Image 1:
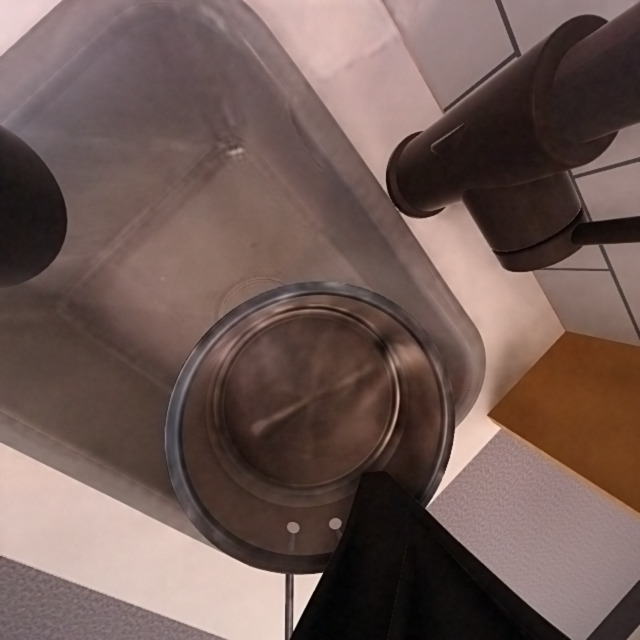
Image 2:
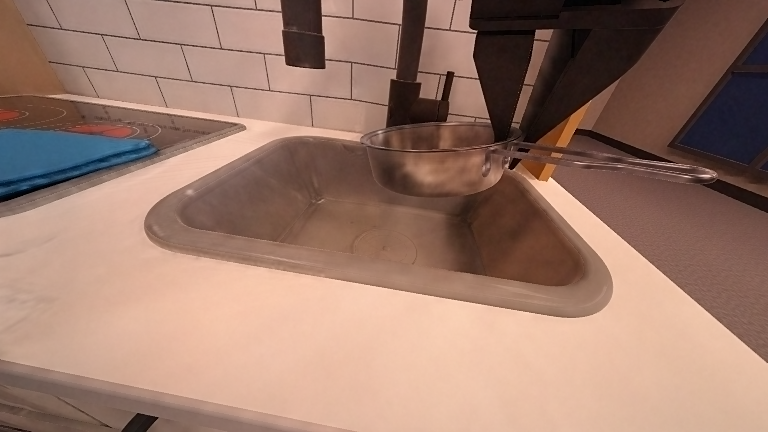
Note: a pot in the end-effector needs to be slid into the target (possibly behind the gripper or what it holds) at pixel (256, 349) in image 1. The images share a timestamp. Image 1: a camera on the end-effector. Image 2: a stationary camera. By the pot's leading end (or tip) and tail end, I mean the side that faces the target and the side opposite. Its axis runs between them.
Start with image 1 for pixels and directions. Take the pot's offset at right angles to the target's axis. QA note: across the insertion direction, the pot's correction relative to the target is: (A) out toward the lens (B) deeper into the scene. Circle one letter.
A
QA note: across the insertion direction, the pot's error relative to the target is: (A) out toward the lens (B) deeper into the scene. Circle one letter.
B
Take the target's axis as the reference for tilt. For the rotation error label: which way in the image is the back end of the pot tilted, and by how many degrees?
Left, 2°
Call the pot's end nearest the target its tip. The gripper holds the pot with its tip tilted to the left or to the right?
The tip is tilted to the right.
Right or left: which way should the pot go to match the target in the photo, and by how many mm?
Left, 16.8 mm
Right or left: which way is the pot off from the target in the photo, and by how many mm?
Right, 16.8 mm
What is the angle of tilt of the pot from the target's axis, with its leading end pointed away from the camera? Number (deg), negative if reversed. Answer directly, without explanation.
11
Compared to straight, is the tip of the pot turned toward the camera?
No
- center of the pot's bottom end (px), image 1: [311, 400]
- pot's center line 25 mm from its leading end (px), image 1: [321, 423]
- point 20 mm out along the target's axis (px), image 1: [257, 365]
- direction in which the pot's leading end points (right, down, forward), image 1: [-0.17, -0.02, 0.99]
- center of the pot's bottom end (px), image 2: [434, 175]
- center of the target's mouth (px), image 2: [388, 181]
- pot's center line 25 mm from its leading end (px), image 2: [435, 139]
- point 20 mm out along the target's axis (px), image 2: [391, 155]
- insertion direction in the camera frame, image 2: [-0.10, 0.83, 0.56]
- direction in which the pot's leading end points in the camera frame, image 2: [0.08, 0.88, 0.47]
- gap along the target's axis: 9.9 mm
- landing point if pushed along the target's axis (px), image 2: [431, 187]
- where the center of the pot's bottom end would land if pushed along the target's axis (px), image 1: [307, 390]
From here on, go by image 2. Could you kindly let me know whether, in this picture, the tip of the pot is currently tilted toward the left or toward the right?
The tip is tilted toward the right.
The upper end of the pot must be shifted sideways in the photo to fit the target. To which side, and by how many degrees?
Right, 11°
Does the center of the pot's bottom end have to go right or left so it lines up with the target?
left
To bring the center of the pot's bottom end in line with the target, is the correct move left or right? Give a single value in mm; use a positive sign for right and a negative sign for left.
-32.2
